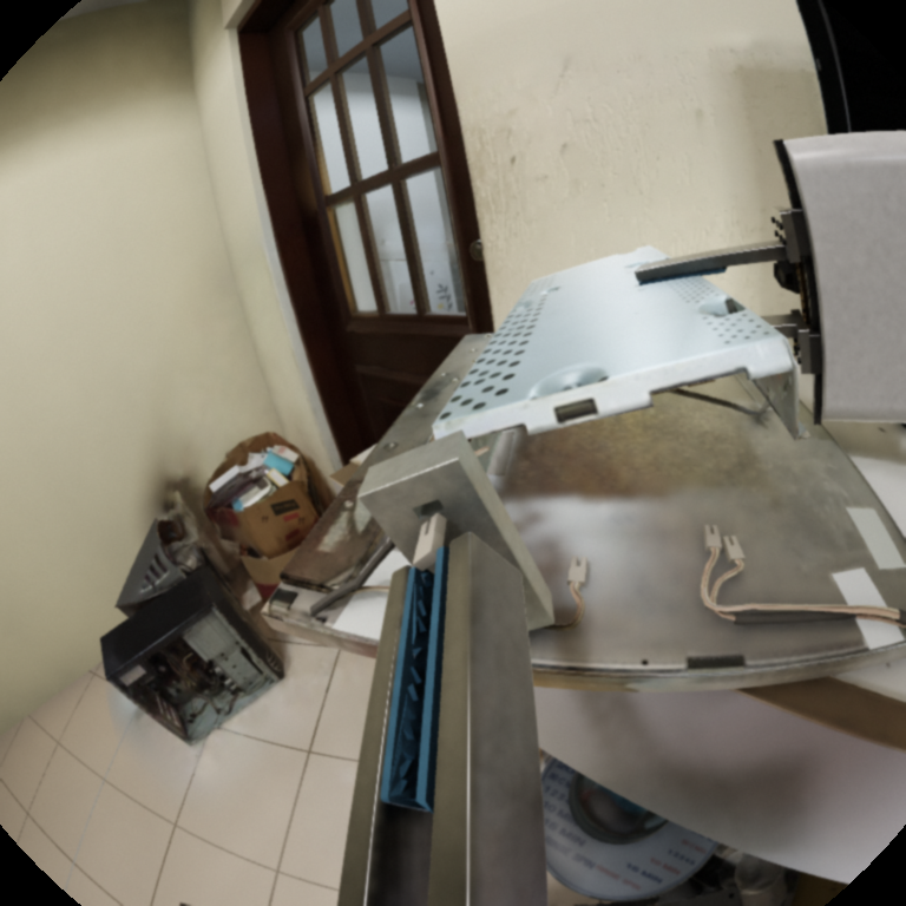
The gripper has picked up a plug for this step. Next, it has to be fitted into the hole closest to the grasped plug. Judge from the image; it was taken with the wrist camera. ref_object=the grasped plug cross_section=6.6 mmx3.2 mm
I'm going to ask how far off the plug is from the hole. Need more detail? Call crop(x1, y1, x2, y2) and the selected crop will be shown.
crop(390, 470, 510, 590)
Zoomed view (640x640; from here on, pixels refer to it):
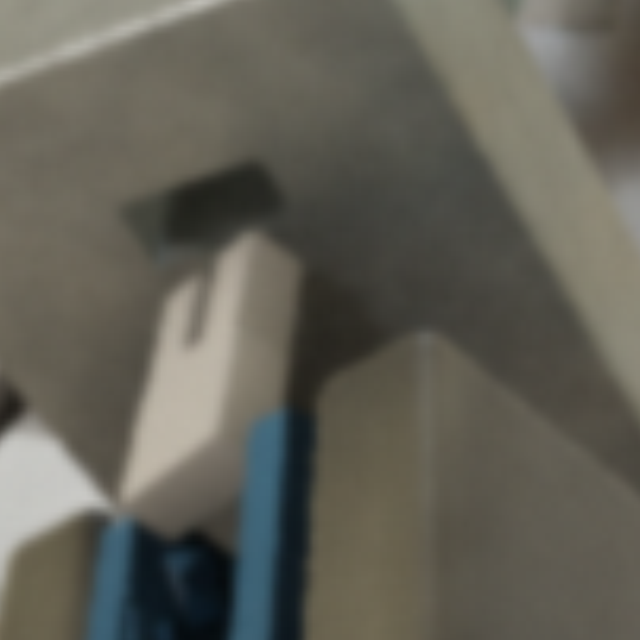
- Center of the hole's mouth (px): (207, 215)
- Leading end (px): (234, 281)
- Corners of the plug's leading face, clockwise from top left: (165, 298), (250, 226), (305, 264), (219, 334)
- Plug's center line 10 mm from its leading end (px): (204, 437)
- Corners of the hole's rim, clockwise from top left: (113, 207), (258, 157), (301, 222), (158, 269)
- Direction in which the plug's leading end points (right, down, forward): [0.09, -0.53, 0.85]
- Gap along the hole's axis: 2.1 mm
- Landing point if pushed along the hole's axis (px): (239, 251)
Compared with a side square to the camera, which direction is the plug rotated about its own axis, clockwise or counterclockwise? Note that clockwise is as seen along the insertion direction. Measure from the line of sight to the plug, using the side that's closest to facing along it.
Clockwise
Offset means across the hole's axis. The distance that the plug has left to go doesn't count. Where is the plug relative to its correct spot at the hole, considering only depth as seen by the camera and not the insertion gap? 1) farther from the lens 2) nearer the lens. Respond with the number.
1
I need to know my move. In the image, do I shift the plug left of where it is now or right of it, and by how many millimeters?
Left of it, 1.7 mm
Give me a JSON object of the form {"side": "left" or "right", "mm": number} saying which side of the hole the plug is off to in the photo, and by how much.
{"side": "right", "mm": 1.7}
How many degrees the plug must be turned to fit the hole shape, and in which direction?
22° clockwise
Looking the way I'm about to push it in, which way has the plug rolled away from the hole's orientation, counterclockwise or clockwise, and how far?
Counterclockwise, 22°.
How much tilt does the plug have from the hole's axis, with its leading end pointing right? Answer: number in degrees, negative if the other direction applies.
1
